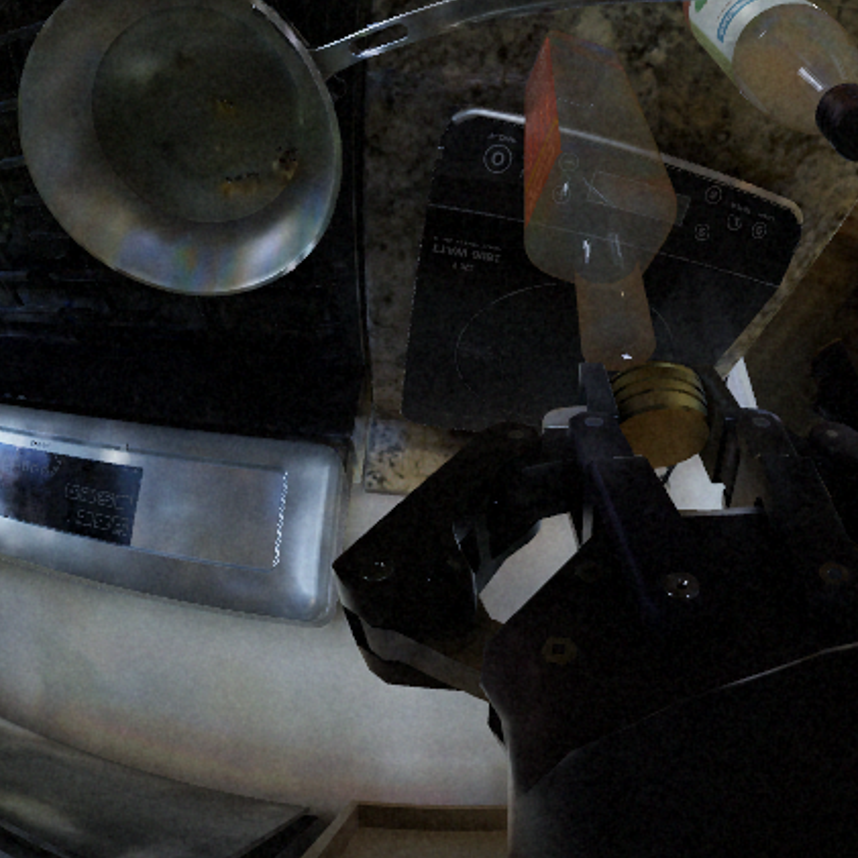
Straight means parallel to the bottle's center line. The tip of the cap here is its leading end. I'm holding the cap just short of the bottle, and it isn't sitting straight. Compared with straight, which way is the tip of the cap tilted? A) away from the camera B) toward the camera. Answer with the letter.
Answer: A
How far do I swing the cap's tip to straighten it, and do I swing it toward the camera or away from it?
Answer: 6°, toward the camera
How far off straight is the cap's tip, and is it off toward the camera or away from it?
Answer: 6°, away from the camera
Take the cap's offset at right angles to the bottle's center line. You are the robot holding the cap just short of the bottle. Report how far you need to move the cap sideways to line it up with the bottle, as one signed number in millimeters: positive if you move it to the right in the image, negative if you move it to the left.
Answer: -8.0 mm
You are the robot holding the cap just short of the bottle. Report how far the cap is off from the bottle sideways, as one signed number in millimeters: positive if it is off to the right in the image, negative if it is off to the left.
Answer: +8.0 mm
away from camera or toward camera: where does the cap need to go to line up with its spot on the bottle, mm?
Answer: away from camera, 2.7 mm
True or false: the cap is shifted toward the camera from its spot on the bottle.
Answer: True
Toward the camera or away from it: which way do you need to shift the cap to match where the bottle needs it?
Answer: Away
